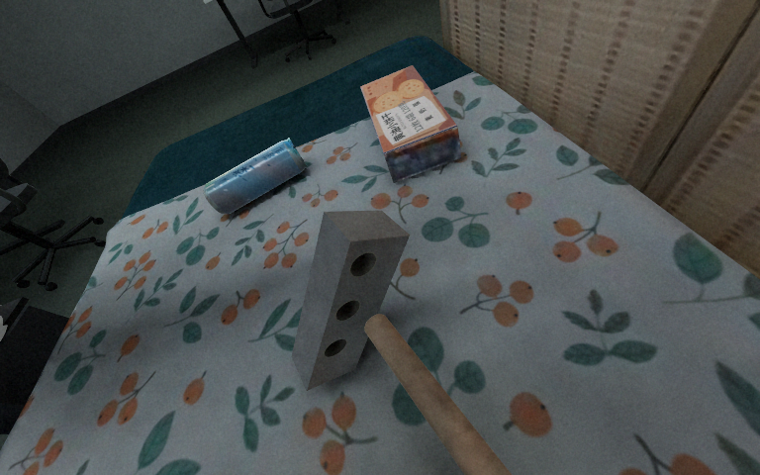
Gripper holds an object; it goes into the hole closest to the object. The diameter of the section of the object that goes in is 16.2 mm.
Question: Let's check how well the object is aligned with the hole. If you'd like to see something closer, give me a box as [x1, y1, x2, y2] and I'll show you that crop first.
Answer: [310, 270, 430, 390]
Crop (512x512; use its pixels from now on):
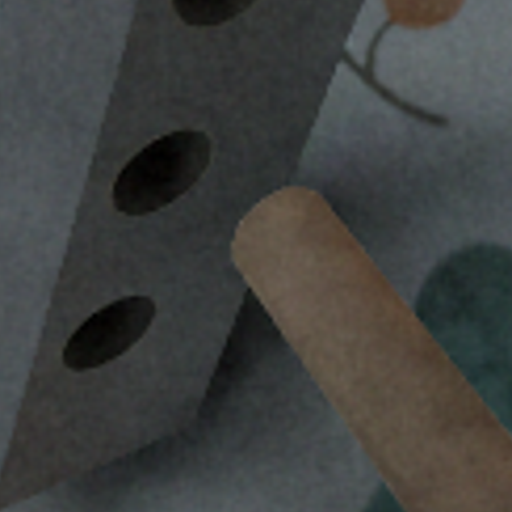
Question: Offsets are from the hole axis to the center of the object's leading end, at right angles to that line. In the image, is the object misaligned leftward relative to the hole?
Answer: No
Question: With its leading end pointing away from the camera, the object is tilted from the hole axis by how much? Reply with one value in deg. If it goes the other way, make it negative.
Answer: 1.3
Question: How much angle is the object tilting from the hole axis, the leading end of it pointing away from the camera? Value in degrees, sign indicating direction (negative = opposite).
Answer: 1.3
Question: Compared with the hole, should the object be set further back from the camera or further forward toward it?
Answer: Further forward
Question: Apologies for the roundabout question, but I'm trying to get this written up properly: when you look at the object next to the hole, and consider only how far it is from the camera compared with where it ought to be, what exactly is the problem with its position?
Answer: It's too far from the camera
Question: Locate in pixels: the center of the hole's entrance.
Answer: (163, 172)
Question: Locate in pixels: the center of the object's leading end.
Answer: (265, 212)
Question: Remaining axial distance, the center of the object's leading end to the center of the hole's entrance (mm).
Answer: 14.7 mm
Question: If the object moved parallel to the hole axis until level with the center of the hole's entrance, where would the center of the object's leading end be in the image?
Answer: (215, 144)
